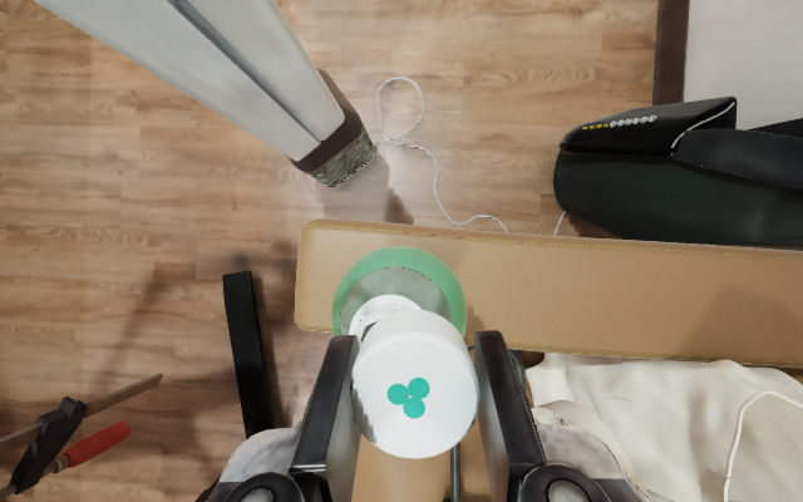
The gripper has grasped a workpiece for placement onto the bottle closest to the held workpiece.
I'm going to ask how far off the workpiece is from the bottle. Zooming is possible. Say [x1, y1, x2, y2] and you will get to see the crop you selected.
[320, 260, 520, 460]
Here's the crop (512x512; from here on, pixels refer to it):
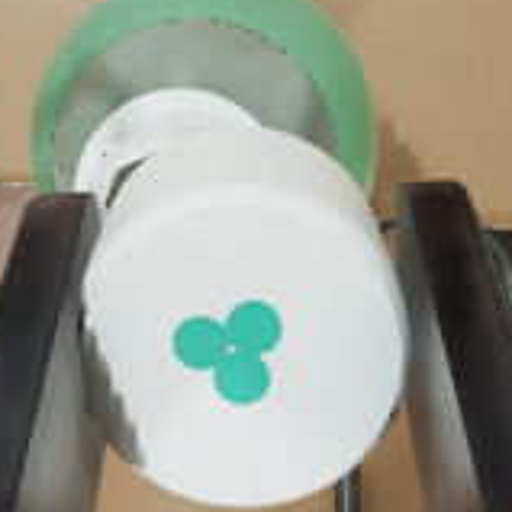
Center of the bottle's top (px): (166, 231)
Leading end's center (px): (240, 262)
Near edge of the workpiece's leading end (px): (269, 129)
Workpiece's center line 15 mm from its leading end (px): (240, 333)
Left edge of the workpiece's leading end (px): (101, 234)
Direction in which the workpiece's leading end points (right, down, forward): [0.03, -0.12, 0.99]
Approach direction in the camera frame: [0.05, -0.02, 1.00]
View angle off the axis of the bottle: 18 degrees
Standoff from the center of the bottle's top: 21.1 mm
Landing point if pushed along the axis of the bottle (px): (243, 209)
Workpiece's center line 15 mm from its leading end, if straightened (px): (237, 317)
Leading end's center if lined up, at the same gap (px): (146, 290)

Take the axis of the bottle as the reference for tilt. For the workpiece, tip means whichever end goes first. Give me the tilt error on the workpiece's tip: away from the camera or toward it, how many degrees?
Toward the camera, 5°

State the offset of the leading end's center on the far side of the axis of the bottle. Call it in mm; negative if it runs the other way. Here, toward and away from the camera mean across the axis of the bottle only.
-5.1

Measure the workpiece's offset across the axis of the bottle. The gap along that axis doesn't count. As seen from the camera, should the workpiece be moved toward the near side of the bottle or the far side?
far

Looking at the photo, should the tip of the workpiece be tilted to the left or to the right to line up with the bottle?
To the right.

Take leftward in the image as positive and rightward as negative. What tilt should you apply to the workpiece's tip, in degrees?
-2°
